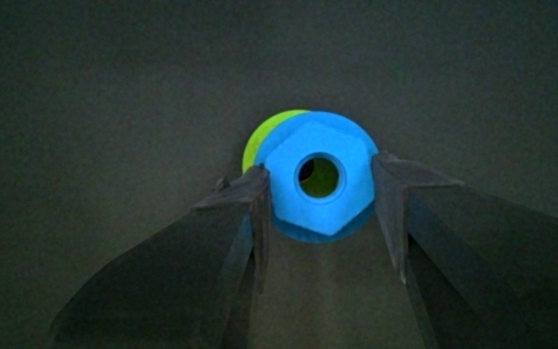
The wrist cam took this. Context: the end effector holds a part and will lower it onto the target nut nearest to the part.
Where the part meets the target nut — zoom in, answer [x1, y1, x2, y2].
[220, 70, 470, 320]
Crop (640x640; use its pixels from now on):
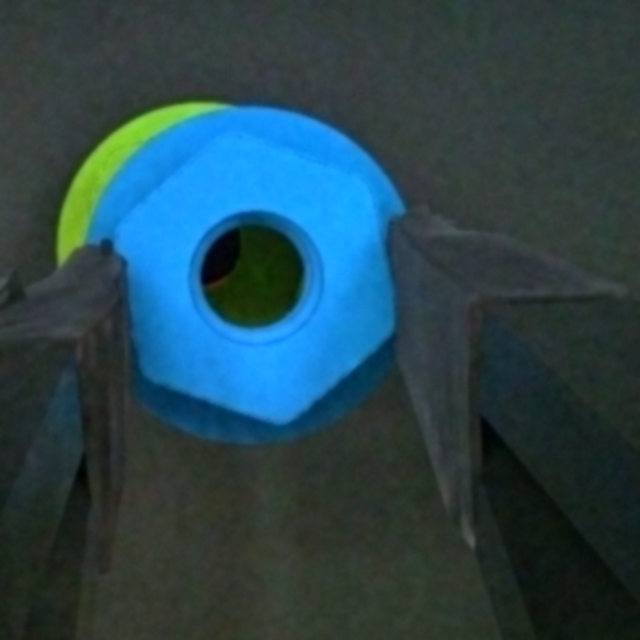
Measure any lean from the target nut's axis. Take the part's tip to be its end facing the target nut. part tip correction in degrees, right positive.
4
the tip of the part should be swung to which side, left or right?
right
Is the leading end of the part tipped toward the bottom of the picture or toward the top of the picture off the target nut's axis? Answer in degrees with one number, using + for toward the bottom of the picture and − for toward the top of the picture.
-2
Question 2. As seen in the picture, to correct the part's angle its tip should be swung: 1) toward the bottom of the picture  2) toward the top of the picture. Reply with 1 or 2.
1
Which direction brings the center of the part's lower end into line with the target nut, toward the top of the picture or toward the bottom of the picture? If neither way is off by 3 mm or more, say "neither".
Up
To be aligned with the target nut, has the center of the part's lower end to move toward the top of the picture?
Yes
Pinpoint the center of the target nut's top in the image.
(194, 244)
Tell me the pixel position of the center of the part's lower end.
(249, 275)
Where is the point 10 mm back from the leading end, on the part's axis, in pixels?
(254, 277)
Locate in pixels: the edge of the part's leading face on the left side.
(81, 275)
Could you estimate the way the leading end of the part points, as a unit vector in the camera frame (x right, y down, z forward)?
[0.01, -0.02, 1.00]
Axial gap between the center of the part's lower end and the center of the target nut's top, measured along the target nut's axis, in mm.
Unclear when looking along the axis: about 4 to 22 mm. A side view would settle it.
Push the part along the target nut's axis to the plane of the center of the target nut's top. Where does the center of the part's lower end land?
(252, 276)
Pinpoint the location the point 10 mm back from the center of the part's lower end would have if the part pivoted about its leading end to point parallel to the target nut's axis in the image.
(246, 273)
